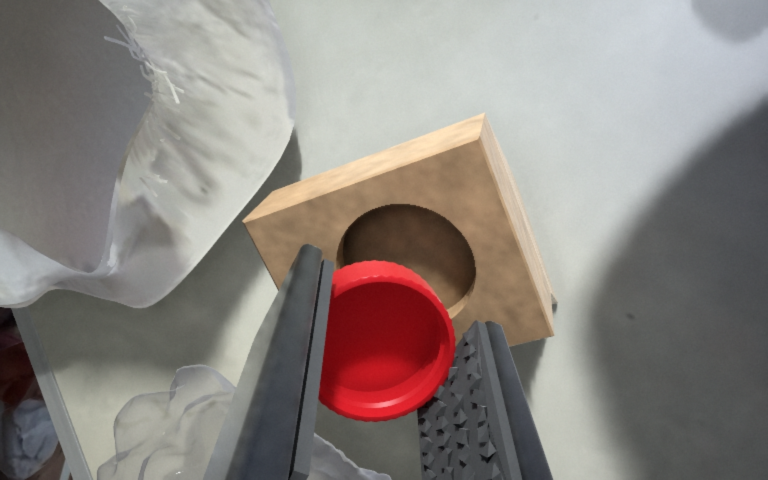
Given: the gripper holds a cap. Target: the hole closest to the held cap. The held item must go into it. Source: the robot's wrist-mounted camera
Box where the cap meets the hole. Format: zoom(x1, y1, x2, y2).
zoom(240, 140, 570, 470)
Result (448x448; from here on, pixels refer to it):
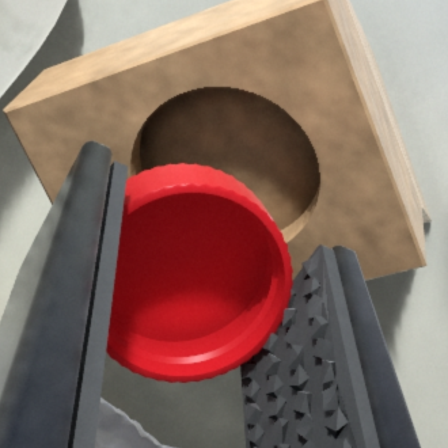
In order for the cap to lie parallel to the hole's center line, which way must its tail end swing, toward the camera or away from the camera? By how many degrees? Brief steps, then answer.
Leading end at (178, 256)
10 mm back along its center line: (187, 282)
If it were straight, that would be at (163, 293)
The difference has a component of 15.3 px toward the camera
At about 5.73 px/mm, that's 15.3 / 5.73 = 2.7 mm
Its tail end leans asin(2.7 / 10) = 16° that way, so its leading end points away from the camera
=> away, 16 degrees
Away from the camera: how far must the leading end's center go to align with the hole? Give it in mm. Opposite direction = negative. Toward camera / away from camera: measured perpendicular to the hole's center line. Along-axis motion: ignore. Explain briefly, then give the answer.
Leading end at (178, 256), hole at (223, 176)
Gap along the axis ≈ 31.7 mm
Pushed straight in, it lands at (214, 165)
Its miss has a component of 6.5 px toward the camera
Scale that way ≈ 4.73 px/mm
Offset = 6.5 / 4.73 = 1.4 mm
=> 1.4
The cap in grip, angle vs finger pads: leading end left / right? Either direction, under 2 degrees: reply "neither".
neither
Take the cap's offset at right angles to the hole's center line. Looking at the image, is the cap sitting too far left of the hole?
Yes
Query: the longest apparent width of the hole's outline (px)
192 px
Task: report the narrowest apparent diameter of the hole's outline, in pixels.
168 px
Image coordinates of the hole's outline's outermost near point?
(255, 93)
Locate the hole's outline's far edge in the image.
(194, 251)
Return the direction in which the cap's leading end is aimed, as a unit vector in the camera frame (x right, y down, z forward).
[-0.14, -0.24, 0.96]
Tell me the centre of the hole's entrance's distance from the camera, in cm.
16.2 cm
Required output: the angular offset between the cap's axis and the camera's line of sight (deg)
23 degrees
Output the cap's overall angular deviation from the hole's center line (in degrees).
22 degrees
